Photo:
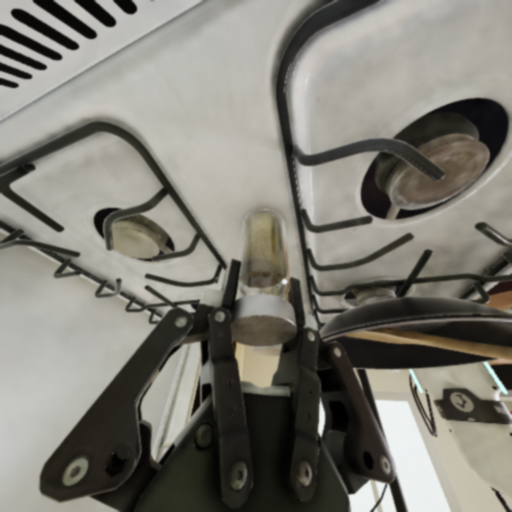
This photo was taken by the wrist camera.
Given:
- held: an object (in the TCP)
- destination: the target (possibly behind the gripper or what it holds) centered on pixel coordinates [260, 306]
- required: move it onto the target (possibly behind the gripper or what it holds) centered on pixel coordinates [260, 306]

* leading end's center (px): [260, 312]
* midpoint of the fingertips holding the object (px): [262, 273]
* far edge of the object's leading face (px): [260, 327]
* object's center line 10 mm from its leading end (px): [260, 327]
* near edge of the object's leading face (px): [261, 293]
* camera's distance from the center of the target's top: 12.7 cm
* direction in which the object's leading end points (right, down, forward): [0.01, -0.68, 0.73]
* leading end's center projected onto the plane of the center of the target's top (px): [260, 305]
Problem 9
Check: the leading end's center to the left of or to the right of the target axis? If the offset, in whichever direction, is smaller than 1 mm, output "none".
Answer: none
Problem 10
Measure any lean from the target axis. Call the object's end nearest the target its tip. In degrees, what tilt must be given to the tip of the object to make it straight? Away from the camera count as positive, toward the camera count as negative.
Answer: -6°
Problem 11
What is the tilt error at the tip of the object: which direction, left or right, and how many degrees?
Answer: Left, 3°
